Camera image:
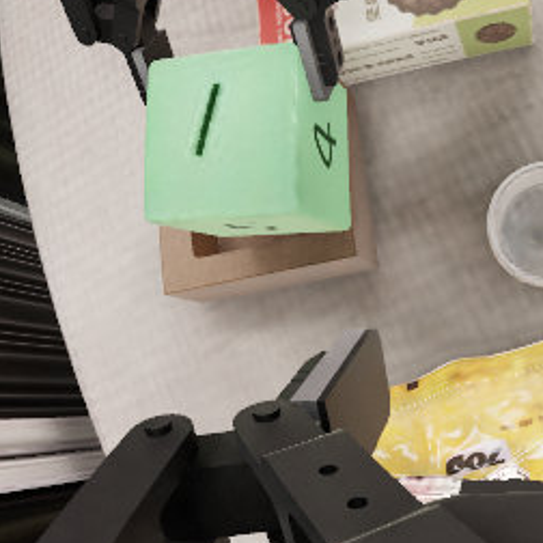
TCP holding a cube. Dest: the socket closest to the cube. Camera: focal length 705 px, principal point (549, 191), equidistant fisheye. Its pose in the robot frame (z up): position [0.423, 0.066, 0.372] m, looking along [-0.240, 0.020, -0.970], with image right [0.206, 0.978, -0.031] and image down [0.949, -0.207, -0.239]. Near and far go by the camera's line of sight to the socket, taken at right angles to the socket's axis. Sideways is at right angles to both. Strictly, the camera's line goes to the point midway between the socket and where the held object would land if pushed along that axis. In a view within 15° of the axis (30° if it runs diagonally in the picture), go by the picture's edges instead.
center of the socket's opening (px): (244, 182)
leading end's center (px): (281, 162)
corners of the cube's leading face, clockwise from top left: (219, 101), (350, 88), (351, 230), (216, 236)
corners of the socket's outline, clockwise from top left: (183, 136), (301, 104), (315, 233), (191, 260)
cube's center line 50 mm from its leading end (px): (235, 141)
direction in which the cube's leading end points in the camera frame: [0.03, 0.14, 0.99]
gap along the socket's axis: 22.9 mm
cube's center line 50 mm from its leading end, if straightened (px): (236, 130)
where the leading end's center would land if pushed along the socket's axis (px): (298, 175)

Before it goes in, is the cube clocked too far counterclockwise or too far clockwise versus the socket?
clockwise

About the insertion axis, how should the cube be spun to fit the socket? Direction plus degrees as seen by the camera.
CCW 9°

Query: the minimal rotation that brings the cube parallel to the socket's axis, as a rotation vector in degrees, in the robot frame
[-1, -6, 0]

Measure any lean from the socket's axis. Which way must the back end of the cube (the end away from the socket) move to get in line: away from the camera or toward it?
Away from the camera

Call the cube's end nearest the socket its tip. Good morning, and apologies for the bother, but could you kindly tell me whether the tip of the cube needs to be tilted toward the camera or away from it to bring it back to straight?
Toward

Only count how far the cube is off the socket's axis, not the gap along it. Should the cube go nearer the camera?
No

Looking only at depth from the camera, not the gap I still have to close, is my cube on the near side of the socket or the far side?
It's on the near side.

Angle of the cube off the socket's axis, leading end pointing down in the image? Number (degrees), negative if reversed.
-5

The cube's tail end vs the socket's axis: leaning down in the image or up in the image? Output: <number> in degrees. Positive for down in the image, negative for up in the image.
5

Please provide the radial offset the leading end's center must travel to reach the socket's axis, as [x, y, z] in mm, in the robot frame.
[-3.2, -30.9, 0.0]

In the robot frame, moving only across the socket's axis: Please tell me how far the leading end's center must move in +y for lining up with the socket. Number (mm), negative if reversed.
-30.9
